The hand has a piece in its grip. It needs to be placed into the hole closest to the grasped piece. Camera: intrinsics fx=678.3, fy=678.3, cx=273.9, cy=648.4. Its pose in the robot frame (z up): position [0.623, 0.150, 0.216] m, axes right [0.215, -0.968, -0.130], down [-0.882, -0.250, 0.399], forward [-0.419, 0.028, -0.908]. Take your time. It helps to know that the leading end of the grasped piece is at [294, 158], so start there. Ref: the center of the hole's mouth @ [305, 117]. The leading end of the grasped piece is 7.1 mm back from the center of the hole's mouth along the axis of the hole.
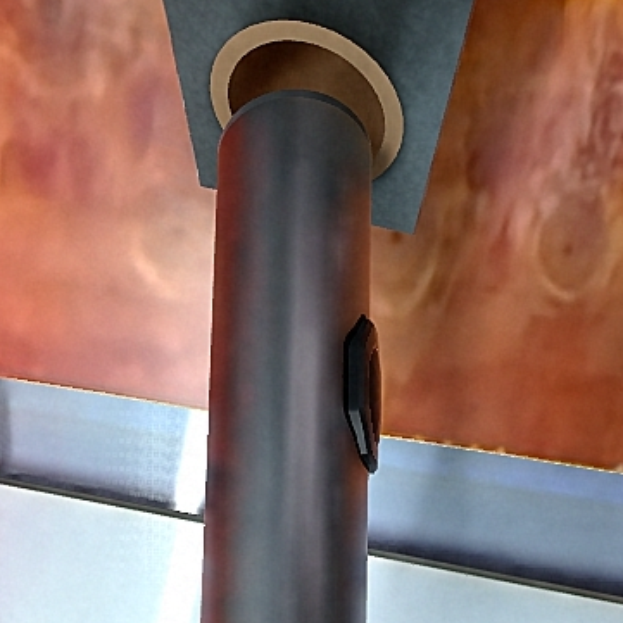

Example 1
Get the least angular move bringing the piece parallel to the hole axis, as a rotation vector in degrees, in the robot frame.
[-6, -4, -12]

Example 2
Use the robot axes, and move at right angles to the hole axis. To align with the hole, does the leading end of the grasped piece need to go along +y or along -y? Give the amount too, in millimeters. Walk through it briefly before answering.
Move right ≈ 0.1 mm, along [-0.08, -0.98, -0.16]
Move to the far side ≈ -0.3 mm, along [-0.44, 0.18, -0.88]
y: 0.1 × -0.98 + -0.3 × 0.18 = -0.2 mm
Answer: -y, 0.2 mm

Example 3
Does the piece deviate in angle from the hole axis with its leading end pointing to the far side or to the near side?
far side

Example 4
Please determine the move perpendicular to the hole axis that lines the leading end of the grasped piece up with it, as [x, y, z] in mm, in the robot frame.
[0.1, -0.1, 0.3]

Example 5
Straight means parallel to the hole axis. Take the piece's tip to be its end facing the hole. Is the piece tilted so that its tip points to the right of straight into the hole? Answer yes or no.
no

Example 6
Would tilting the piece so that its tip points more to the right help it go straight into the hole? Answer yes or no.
yes

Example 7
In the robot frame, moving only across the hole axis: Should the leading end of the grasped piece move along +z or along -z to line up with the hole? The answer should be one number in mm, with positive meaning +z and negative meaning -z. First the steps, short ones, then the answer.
Move right ≈ 0.1 mm, along [-0.08, -0.98, -0.16]
Move to the far side ≈ -0.3 mm, along [-0.44, 0.18, -0.88]
z: 0.1 × -0.16 + -0.3 × -0.88 = 0.2 mm
Answer: 0.2
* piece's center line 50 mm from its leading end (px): [287, 443]
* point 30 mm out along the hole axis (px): [261, 287]
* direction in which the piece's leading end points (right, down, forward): [0.03, -0.99, 0.11]
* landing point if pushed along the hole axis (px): [305, 118]
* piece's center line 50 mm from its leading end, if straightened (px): [219, 442]
